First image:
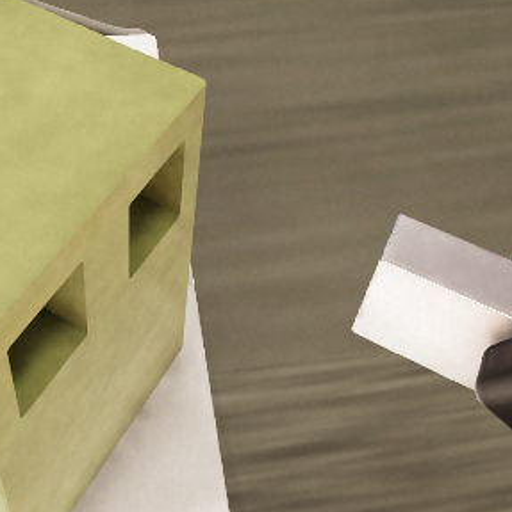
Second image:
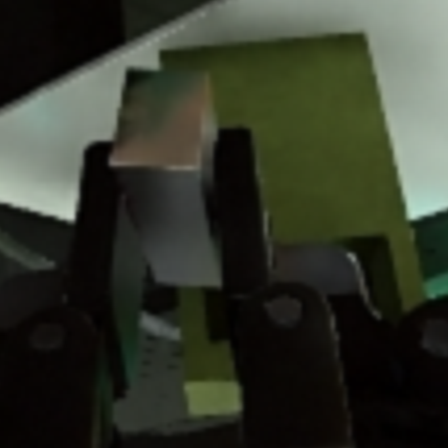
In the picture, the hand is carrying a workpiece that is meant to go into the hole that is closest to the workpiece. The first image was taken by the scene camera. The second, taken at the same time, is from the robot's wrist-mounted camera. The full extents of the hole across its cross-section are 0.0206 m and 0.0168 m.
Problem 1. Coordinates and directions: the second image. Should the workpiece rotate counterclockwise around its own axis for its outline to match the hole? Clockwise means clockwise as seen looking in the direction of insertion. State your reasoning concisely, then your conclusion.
Across its leading end, its midline runs from (161, 242) to (225, 247)
Matched to the hole, that would run from (161, 248) to (225, 240)
So it's rolled about 11° clockwise
=> yes

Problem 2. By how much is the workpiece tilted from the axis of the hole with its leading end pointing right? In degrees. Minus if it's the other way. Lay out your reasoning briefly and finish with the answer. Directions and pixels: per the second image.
Leading end at (193, 244)
50 mm back along its center line: (165, 140)
If it were straight, that would be at (185, 147)
The difference has a component of 19.4 px left
At about 6.51 px/mm, that's 19.4 / 6.51 = 3.0 mm
Its tail end leans asin(3.0 / 50) = 3° that way, so its leading end points right
=> 3

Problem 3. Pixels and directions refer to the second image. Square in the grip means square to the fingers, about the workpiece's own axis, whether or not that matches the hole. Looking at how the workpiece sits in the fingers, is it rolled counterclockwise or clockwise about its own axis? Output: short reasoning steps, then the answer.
Across its leading end, its midline runs from (161, 242) to (225, 247)
Square in the fingers, that would run from (161, 248) to (225, 241)
So it's rolled about 11° clockwise
=> clockwise

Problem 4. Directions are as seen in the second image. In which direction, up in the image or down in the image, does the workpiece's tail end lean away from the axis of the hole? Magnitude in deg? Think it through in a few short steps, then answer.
Leading end at (193, 244)
50 mm back along its center line: (165, 140)
If it were straight, that would be at (185, 147)
The difference has a component of 7.2 px up in the image
At about 6.06 px/mm, that's 7.2 / 6.06 = 1.2 mm
Its tail end leans asin(1.2 / 50) = 1° that way, so its leading end points down in the image
=> 1° up

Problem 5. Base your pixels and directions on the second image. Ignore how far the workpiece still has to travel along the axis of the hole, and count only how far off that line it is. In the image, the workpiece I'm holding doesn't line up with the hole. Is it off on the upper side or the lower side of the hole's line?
upper

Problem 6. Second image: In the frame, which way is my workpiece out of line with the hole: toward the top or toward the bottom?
top
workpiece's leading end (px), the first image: (374, 271)
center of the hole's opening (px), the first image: (156, 210)
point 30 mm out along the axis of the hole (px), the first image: (321, 294)
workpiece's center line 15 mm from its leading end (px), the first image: (466, 313)
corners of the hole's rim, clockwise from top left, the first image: (185, 137), (180, 215), (128, 281), (128, 205)
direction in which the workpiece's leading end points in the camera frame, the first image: [-0.88, -0.38, 0.30]
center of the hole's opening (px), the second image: (239, 292)
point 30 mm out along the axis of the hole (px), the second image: (242, 255)
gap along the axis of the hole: 35.1 mm
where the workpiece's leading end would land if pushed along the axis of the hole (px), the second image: (196, 289)
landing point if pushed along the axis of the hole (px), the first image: (186, 179)

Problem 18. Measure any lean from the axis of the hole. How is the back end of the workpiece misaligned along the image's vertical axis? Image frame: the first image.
Tilted up

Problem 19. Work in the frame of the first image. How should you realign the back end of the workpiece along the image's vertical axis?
Tilt it down
